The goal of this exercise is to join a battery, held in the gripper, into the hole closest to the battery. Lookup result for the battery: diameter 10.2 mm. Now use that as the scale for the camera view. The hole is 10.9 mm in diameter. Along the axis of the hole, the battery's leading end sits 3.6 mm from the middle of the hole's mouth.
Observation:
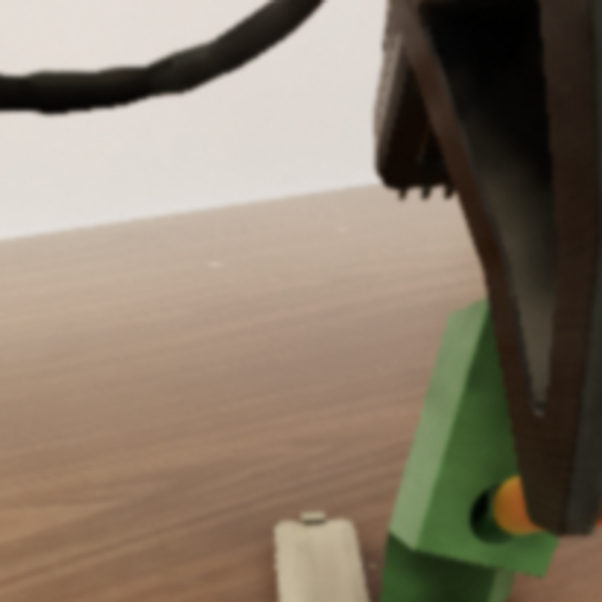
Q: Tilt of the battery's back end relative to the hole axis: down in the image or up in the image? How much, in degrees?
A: Hard to tell from this view: somewhere between 38 degrees up and 1 degree down. A closer look or another angle would help.
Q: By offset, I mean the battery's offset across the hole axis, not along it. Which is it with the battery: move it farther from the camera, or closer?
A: Move it closer to the camera, 1.8 mm.
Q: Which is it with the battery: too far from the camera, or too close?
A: Too far from the camera, 1.8 mm.
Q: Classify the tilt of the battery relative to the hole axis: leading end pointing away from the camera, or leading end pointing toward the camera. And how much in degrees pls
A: Unclear from this view: somewhere between 21 degrees toward and 19 degrees away. A closer look or another angle would help.
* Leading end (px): (519, 505)
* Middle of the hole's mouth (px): (498, 515)
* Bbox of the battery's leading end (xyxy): [492, 476, 547, 534]
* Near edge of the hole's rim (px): (472, 505)
